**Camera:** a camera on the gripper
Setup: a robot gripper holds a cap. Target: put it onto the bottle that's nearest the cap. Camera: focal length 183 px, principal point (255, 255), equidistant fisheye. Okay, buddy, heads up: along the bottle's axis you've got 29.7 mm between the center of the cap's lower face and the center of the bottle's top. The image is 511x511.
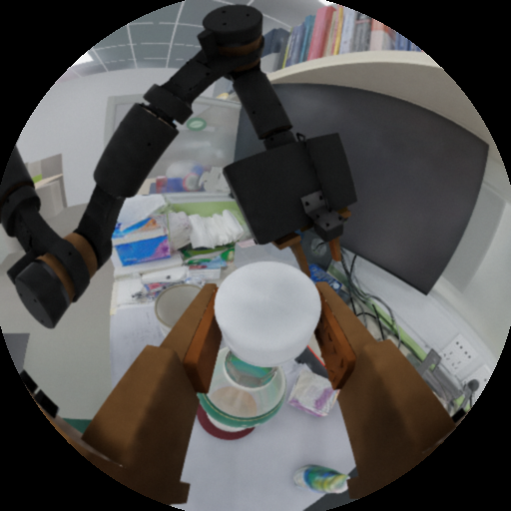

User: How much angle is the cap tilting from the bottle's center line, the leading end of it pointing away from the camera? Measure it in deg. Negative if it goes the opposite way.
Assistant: +14

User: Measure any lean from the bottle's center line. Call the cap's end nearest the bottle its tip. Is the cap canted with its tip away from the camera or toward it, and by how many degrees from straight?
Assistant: Tip away from the camera, 14°

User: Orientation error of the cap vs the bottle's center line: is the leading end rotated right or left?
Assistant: right

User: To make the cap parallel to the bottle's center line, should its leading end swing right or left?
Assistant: left

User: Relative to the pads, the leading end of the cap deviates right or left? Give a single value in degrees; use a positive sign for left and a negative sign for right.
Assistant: 0

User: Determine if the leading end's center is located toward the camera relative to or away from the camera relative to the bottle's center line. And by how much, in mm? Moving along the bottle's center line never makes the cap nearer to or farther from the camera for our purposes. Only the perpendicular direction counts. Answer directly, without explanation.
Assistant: 1.7 mm toward

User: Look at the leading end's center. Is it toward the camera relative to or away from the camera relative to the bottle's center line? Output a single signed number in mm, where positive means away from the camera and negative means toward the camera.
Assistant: -1.7
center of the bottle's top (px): (253, 356)
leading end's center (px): (267, 323)
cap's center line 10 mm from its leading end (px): (267, 309)
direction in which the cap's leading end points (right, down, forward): [0.04, 0.73, 0.68]
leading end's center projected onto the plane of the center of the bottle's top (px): (253, 359)
